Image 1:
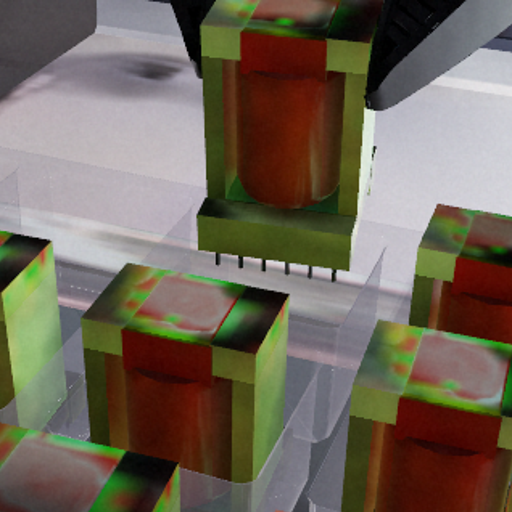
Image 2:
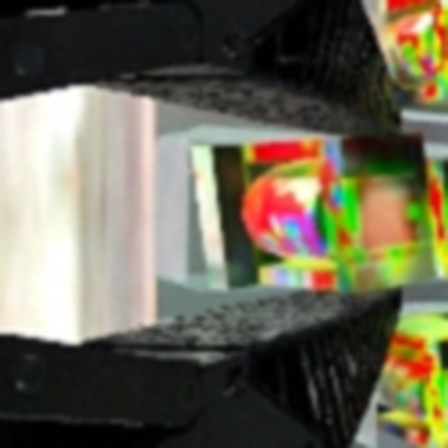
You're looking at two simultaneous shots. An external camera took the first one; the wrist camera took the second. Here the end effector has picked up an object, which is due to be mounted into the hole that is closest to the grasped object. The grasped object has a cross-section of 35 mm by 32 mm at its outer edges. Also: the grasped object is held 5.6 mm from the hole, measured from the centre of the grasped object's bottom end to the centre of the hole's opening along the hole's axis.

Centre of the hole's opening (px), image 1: (279, 262)
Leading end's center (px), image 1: (289, 231)
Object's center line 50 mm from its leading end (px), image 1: (294, 22)
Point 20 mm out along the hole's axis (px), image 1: (283, 181)
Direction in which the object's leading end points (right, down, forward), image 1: [-0.02, 0.78, 0.63]
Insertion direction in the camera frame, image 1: [-0.04, 0.84, 0.54]
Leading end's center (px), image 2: (265, 208)
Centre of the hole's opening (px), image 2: (275, 210)
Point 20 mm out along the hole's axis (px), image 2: (309, 212)
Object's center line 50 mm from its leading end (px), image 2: (385, 210)
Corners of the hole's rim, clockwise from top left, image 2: (189, 124), (354, 137), (351, 286), (185, 294)
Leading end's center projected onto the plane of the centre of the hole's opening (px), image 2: (256, 208)
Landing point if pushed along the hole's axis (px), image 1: (289, 253)
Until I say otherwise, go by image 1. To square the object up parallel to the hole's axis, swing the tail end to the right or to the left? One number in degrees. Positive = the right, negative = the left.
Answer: 1
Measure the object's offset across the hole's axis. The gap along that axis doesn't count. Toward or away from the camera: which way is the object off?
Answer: Away from the camera
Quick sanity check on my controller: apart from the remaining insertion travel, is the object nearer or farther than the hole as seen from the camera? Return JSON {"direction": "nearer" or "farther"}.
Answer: {"direction": "farther"}
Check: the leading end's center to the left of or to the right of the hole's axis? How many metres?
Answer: Right, 0.002 m
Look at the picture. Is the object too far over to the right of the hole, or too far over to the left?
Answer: right
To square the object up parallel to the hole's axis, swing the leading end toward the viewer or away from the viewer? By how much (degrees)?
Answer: Toward, 6 degrees
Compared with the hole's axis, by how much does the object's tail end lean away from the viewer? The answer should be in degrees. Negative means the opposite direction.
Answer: -6
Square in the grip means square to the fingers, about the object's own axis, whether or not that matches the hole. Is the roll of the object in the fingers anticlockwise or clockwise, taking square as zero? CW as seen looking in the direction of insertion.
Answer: Anticlockwise
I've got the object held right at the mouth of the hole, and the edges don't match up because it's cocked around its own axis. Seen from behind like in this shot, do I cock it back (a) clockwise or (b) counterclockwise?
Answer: a
